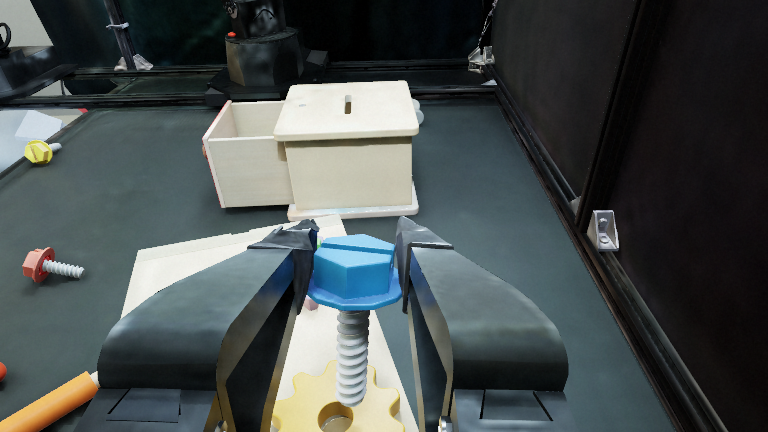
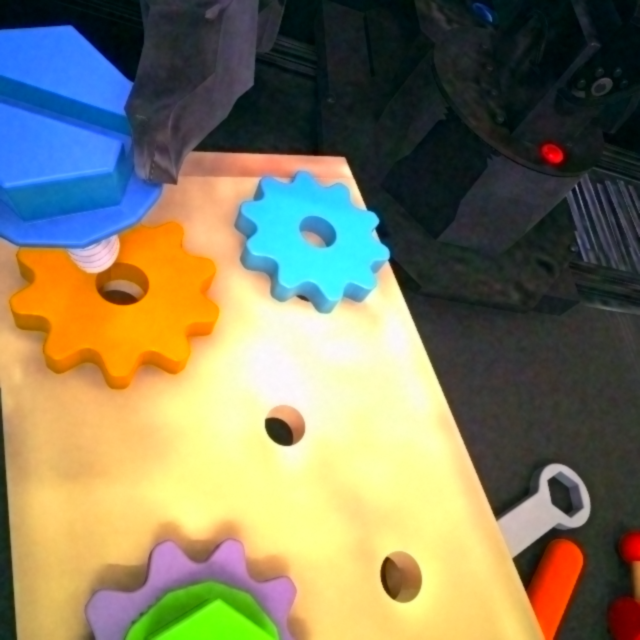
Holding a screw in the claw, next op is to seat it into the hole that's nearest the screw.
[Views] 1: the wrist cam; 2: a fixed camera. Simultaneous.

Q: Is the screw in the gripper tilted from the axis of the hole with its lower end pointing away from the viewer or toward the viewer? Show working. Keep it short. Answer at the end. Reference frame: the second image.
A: Lower end at (95, 252)
50 mm back along its center line: (52, 141)
If it were straight, that would be at (94, 81)
The difference has a component of 56.9 px toward the viewer
At about 4.36 px/mm, that's 56.9 / 4.36 = 13.1 mm
Its top leans asin(13.1 / 50) = 15° that way, so its lower end points away from the viewer
Final answer: Away
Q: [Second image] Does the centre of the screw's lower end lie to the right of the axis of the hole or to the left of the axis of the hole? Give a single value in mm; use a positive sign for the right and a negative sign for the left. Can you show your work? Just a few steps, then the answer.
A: Lower end at (95, 252), hole at (122, 283)
Gap along the axis ≈ 12.7 mm
Pushed straight in, it lands at (95, 280)
Its miss has a component of 27.1 px to the left
Scale that way ≈ 4.04 px/mm
Offset = 27.1 / 4.04 = 6.7 mm
Final answer: -6.7
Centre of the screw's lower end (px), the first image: (350, 396)
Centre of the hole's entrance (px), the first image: (335, 417)
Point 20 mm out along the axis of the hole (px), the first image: (330, 386)
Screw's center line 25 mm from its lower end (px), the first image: (352, 338)
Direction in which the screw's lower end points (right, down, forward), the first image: [-0.05, 0.94, 0.33]
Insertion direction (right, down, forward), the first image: [0.03, 0.82, 0.57]
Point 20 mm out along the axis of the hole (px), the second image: (125, 238)
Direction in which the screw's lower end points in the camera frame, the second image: [-0.27, 0.22, 0.94]
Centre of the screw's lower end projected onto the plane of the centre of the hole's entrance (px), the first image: (352, 416)
